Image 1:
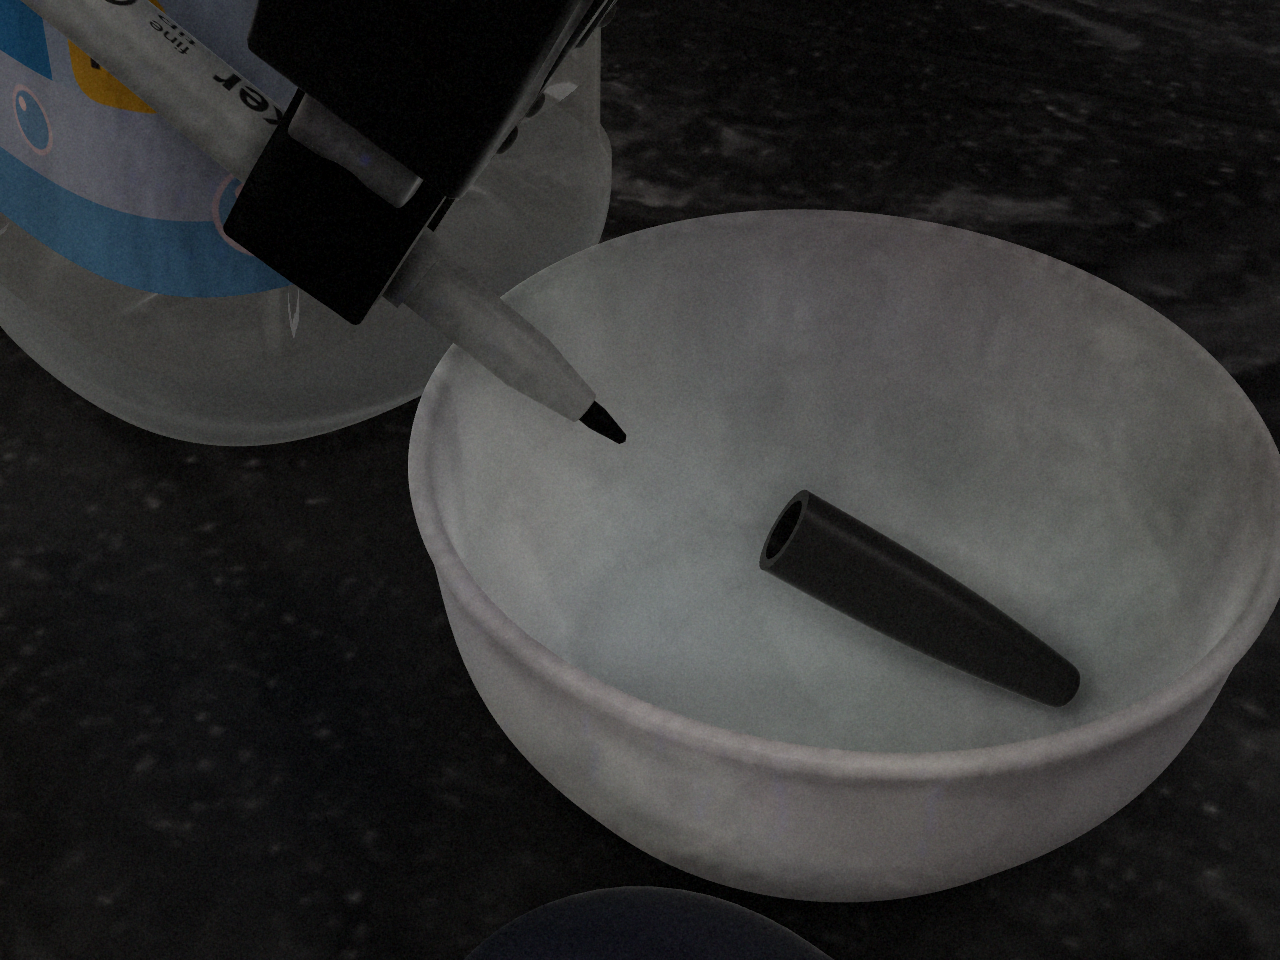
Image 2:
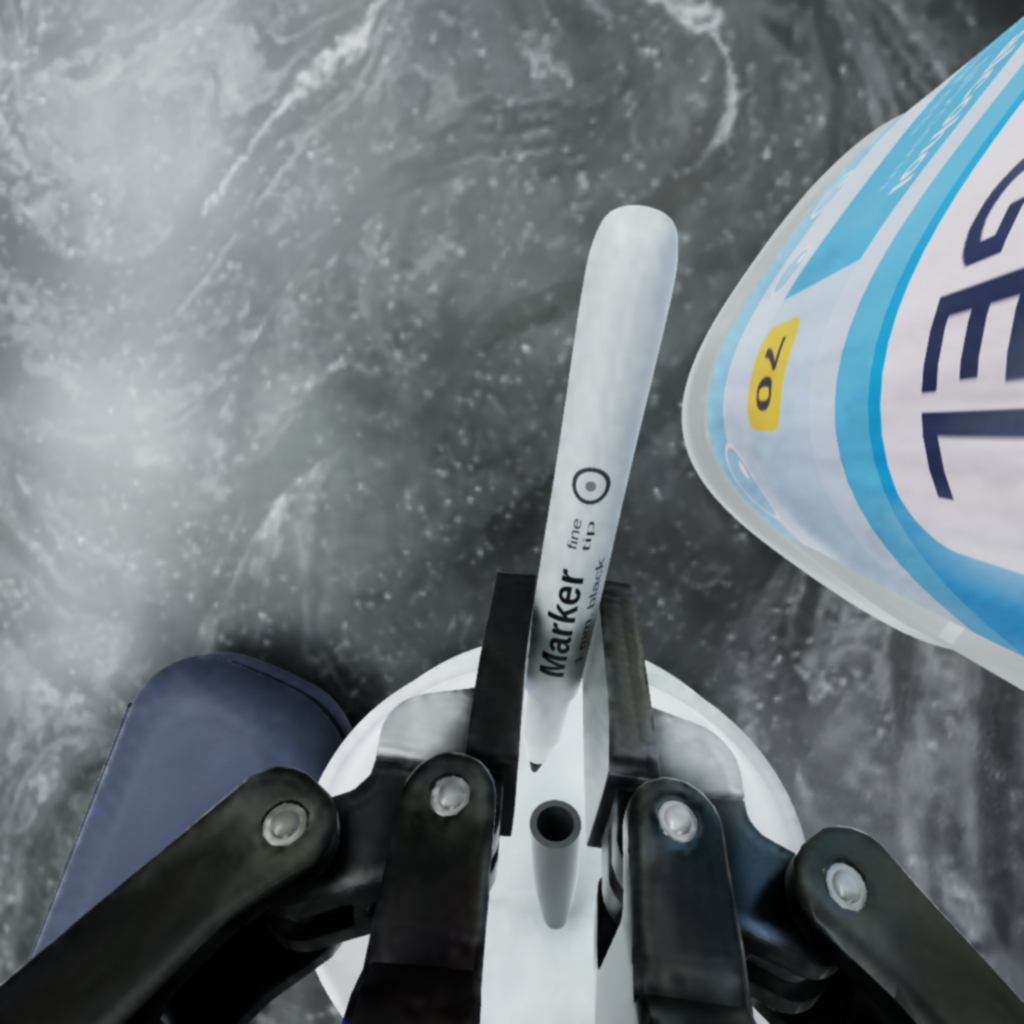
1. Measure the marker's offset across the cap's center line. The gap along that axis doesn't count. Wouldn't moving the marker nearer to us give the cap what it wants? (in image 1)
No

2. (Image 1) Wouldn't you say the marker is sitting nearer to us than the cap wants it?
Yes

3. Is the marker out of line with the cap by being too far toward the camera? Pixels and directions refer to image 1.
Yes

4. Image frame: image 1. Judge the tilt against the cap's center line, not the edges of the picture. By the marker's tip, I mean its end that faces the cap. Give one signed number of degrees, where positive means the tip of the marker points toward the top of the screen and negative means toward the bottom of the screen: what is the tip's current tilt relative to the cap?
-10

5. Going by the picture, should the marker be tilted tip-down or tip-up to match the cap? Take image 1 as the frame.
tip-up

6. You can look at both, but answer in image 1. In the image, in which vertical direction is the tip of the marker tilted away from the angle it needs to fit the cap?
Down
